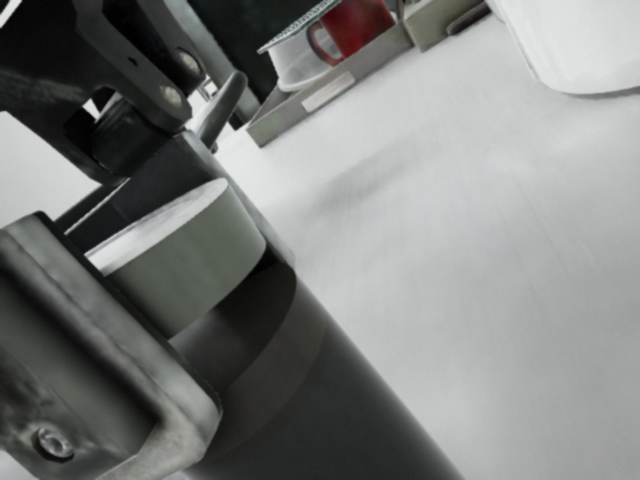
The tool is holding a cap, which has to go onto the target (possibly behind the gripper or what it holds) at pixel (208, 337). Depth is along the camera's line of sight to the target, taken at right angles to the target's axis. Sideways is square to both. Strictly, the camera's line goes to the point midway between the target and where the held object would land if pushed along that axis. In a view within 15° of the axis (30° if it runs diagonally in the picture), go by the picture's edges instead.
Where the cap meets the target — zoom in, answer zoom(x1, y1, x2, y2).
zoom(30, 130, 380, 480)
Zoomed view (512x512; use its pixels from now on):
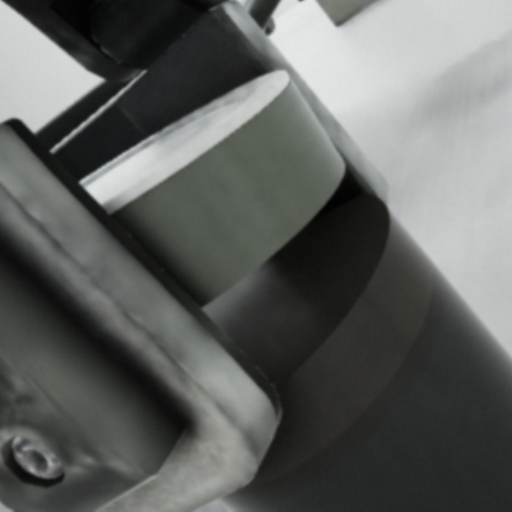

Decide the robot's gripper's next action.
Tilt the cap's top 8° left and 3° toward the camera, pivoting on its bottom. Move the cap 0.0008 m right and 0.0015 m away from the camera. Then slide it straight on.
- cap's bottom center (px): [199, 251]
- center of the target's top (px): [261, 303]
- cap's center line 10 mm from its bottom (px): [149, 182]
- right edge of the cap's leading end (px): [334, 156]
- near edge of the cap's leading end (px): [233, 285]
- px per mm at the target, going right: 8.2
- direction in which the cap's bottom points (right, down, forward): [0.49, 0.83, 0.28]
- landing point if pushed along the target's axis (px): [259, 311]
